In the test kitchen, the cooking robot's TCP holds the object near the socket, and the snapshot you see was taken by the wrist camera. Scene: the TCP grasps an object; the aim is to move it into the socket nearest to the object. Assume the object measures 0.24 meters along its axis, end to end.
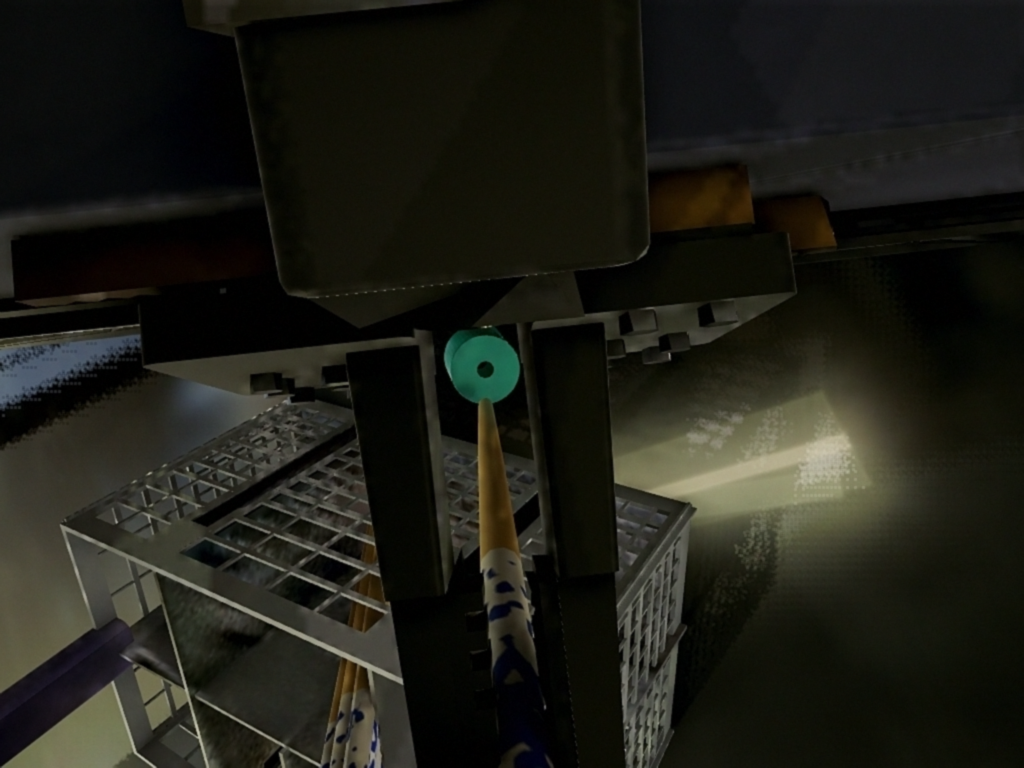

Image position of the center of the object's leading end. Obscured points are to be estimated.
(485, 404)

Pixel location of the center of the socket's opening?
(485, 369)

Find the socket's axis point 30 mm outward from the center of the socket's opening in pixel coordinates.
(495, 383)

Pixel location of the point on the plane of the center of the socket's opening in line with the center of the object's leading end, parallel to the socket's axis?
(480, 396)

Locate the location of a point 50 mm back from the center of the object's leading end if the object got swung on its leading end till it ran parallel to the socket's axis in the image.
(504, 437)

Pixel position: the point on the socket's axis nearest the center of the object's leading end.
(490, 375)

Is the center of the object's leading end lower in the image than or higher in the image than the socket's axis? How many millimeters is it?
lower, 9.6 mm

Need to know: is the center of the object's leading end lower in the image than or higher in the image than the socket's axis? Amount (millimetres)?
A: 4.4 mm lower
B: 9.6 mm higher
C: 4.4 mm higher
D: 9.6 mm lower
D

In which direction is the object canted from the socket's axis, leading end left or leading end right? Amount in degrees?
right, 5°

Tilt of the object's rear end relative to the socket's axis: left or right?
left

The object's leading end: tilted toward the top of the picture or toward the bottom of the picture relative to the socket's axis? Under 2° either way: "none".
none
